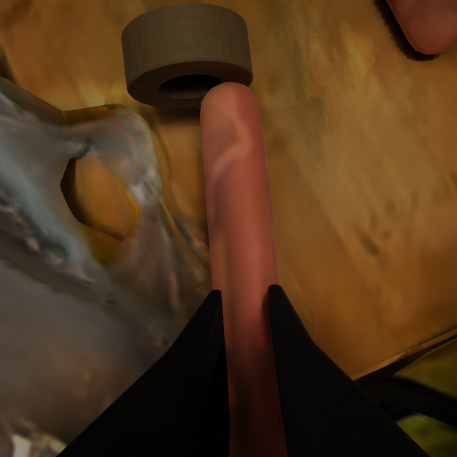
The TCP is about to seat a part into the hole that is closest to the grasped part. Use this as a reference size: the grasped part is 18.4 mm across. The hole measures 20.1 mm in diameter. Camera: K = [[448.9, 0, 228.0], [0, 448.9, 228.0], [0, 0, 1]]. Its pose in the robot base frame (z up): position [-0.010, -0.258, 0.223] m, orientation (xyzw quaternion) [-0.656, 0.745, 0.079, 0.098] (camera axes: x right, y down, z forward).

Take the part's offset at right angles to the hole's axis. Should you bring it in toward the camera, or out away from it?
Out away from it
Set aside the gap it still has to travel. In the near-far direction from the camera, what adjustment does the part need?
Move it farther from the camera.
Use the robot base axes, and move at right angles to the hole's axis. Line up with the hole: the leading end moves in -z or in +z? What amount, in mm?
-z, 0.3 mm
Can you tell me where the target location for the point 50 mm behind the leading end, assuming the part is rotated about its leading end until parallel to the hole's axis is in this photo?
(247, 247)
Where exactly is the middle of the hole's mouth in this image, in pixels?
(191, 87)
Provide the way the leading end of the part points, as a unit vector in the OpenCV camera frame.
[-0.08, -0.98, 0.17]
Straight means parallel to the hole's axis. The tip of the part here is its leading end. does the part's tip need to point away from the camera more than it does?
no
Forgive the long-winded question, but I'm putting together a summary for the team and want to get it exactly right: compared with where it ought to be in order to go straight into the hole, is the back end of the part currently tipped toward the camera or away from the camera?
Toward
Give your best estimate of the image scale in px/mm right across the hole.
3.2
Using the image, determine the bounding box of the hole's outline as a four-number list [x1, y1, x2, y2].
[158, 74, 223, 98]
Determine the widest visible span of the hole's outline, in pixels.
65 px
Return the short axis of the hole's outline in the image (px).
23 px
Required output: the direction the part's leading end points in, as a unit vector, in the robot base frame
[0.99, 0.00, -0.14]
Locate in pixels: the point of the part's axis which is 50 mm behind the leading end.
(242, 247)
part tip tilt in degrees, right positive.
2
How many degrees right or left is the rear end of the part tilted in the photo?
2° left.
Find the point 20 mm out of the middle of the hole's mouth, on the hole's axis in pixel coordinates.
(198, 150)
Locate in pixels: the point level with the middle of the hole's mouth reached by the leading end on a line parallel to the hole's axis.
(227, 79)
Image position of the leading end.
(227, 84)
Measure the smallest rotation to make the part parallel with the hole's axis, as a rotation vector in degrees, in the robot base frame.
[0, -8, 0]
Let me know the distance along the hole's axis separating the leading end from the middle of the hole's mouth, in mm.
1.8 mm
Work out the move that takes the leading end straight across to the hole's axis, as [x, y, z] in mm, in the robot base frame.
[0.0, 11.8, -0.3]
